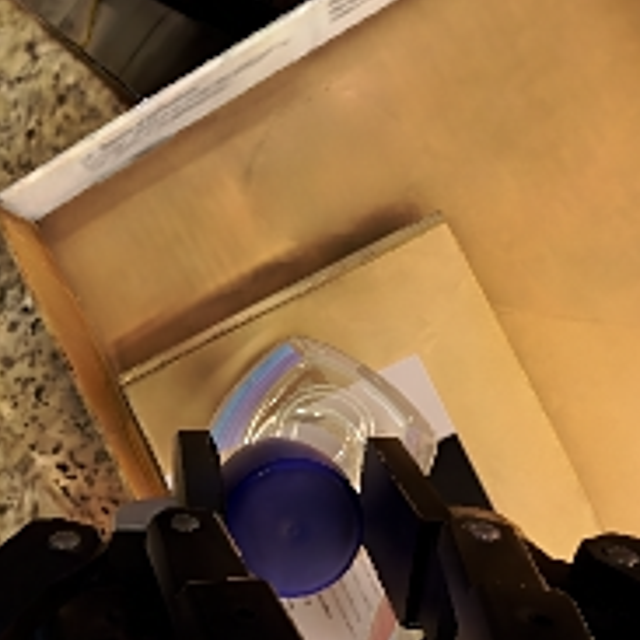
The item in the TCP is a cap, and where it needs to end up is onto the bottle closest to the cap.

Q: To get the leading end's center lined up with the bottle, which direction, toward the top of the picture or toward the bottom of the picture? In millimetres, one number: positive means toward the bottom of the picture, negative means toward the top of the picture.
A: -5.3
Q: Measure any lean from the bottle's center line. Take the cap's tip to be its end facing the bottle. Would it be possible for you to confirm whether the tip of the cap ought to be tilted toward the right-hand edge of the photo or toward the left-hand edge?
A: It ought to be tilted toward the right-hand edge.
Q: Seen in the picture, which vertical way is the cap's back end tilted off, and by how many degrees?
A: Down, 8°
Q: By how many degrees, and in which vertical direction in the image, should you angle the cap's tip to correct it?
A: 8° down
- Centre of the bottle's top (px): [302, 471]
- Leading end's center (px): [275, 502]
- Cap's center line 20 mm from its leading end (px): [292, 528]
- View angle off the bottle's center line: 6°
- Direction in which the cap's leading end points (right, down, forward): [-0.02, -0.16, 0.99]
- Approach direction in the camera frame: [0.23, -0.02, 0.97]
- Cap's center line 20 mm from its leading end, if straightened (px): [267, 514]
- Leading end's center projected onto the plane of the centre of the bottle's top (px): [281, 492]
